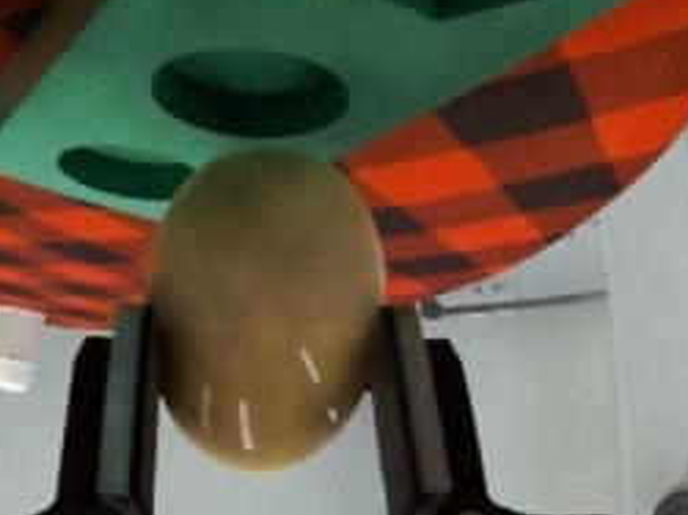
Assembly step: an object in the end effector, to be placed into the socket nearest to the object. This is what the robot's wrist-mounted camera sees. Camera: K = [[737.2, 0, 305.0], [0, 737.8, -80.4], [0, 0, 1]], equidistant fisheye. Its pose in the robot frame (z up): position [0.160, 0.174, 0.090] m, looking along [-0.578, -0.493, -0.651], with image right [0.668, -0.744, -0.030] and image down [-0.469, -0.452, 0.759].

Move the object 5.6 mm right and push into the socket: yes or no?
No. That move goes the wrong way. Swing the object's back end 19° to the near side, pivoting on its leading end. Shift the object 5.6 mm left. Then push it straight in.

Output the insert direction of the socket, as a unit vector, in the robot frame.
[0.00, 0.00, -1.00]

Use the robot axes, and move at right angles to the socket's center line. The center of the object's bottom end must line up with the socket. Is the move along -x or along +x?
-x

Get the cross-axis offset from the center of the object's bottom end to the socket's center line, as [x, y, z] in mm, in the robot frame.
[-3.5, 4.3, 0.0]
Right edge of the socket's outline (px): (350, 104)
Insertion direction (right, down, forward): [0.03, -0.76, 0.65]
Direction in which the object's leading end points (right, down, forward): [0.06, -0.93, 0.36]
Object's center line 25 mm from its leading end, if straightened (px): (268, 270)
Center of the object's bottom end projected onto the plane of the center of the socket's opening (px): (277, 100)
